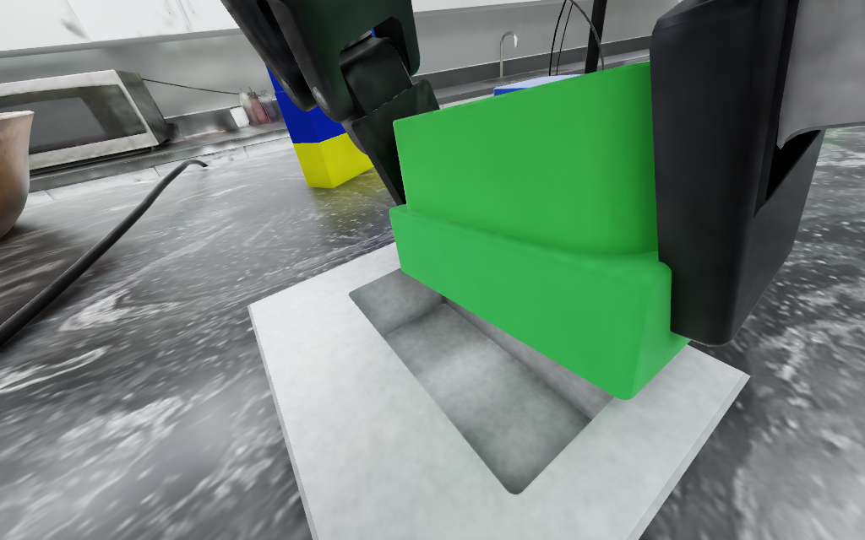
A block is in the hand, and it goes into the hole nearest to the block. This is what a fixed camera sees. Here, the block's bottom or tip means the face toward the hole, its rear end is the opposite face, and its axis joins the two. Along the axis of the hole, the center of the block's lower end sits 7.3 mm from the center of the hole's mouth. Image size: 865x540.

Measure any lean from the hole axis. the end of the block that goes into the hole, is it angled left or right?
right

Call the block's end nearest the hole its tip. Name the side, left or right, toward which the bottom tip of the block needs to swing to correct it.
left

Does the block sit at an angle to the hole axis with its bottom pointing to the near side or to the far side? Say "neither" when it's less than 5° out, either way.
near side

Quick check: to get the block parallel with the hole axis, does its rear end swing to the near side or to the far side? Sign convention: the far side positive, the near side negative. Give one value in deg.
-10

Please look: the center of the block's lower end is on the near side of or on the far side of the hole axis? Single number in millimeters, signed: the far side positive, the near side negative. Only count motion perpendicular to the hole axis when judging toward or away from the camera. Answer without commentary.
5.5

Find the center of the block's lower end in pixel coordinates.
[520, 285]

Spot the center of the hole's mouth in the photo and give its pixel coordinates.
[459, 324]

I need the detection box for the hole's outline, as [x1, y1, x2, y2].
[346, 250, 637, 500]

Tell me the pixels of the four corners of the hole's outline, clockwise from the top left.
[346, 293], [437, 250], [637, 373], [514, 500]

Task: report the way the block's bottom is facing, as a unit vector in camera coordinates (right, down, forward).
[0.14, 0.90, 0.41]

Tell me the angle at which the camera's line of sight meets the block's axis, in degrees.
62°

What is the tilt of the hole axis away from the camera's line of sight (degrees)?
45°

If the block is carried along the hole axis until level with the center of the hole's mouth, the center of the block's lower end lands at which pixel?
[519, 308]

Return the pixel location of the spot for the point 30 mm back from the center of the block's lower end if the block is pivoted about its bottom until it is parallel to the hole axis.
[526, 152]
